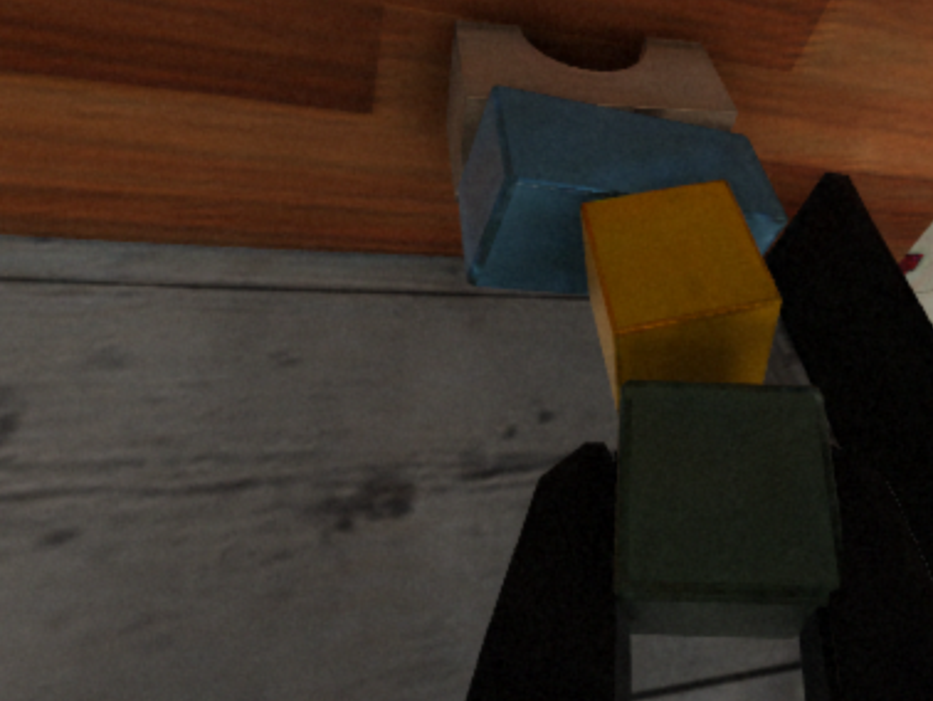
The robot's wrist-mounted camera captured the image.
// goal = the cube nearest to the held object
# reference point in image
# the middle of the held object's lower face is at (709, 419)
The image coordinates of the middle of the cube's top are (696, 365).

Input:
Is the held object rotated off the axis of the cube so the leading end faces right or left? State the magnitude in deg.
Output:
right, 15°
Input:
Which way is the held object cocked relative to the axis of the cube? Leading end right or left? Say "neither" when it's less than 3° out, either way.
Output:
right
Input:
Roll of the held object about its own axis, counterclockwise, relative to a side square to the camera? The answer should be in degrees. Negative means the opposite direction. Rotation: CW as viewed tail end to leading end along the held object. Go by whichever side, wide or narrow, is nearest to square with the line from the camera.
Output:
-8
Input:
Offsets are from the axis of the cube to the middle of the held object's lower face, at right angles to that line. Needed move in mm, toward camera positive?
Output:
-1.7 mm
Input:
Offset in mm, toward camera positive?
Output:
1.7 mm
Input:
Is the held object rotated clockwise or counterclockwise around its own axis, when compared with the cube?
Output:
clockwise
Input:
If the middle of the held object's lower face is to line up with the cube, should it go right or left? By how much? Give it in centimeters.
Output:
right, 0.08 cm
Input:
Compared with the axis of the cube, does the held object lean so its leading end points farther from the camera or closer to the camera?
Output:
closer
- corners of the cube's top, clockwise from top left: (612, 334), (785, 299), (765, 390), (618, 422)
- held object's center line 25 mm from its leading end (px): (716, 592)
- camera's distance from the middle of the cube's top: 12.8 cm
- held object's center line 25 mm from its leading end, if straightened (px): (763, 582)
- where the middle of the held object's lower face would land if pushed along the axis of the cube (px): (690, 361)
